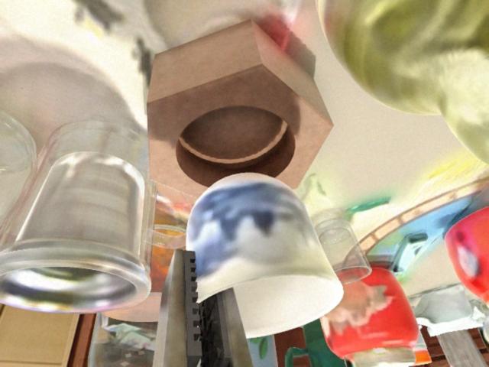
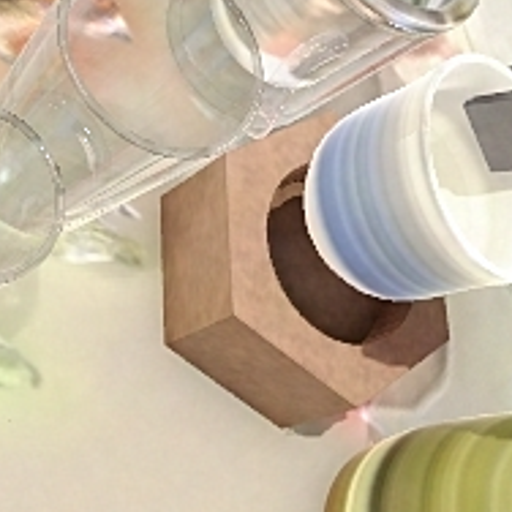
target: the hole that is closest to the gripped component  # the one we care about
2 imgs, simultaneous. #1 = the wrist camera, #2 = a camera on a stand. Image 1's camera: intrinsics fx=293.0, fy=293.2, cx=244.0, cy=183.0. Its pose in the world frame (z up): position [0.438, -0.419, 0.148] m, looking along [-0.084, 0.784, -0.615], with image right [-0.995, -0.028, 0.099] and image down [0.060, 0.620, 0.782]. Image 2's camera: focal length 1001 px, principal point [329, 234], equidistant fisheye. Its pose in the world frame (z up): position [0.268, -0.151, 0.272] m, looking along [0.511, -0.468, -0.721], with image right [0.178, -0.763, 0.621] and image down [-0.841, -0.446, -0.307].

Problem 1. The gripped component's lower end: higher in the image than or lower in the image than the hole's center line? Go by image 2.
Higher
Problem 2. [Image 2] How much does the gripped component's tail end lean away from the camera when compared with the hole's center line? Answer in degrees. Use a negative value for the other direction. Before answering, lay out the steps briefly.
Leading end at [353, 217]
50 mm back along its center line: [482, 172]
If it were straight, that would be at [472, 157]
The difference has a component of 2.4 px further from the camera
At about 2.23 px/mm, that's 2.4 / 2.23 = 1.1 mm
Its tail end leans asin(1.1 / 50) = 1° that way, so its leading end points nearer to the camera
=> 1
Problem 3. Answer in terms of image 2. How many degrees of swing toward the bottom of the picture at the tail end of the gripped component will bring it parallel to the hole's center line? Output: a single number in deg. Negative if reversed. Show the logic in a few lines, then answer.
Leading end at [353, 217]
50 mm back along its center line: [482, 172]
If it were straight, that would be at [472, 157]
The difference has a component of 17.9 px toward the bottom of the picture
At about 3.73 px/mm, that's 17.9 / 3.73 = 4.8 mm
Its tail end leans asin(4.8 / 50) = 6° that way, so its leading end points toward the top of the picture
=> -6
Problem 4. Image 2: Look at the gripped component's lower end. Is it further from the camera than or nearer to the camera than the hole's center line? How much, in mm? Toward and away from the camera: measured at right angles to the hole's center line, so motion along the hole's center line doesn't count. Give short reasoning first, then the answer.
Image 2: leading end at [353, 217], hole at [345, 251]
Image 1: leading end at [242, 199], hole at [236, 154]
Let g be the gap along the axis, d the offset away from image 2's camera, and s the offset downward in image 2
s ≈ -8.5 mm
In image 2 it looks 6.5 mm out along the axis: 0.7 g + 0.72 d + 0.01 s = 6.5
In image 1 it looks 23.4 mm out along the axis: 0.72 g - 0.51 d - 0.46 s = 23.4
Solving: g = 19.9 mm, d = -10.2 mm
=> Nearer, 10.2 mm
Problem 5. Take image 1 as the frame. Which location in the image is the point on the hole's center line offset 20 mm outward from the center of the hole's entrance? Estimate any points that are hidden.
[239, 184]
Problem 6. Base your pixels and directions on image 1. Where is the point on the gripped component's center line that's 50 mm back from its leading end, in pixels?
[260, 293]
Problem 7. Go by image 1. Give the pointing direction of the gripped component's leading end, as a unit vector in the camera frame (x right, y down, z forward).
[-0.15, -0.72, 0.67]
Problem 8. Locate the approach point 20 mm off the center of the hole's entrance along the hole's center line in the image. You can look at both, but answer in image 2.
[386, 231]
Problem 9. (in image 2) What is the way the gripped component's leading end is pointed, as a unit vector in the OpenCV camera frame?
[-0.67, 0.23, 0.70]
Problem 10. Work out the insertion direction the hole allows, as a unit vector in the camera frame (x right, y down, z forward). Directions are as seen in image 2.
[-0.62, 0.31, 0.72]
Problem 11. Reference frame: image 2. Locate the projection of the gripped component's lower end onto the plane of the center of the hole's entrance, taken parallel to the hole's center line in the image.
[313, 237]
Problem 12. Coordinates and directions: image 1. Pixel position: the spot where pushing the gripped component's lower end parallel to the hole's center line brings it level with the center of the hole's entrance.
[239, 170]
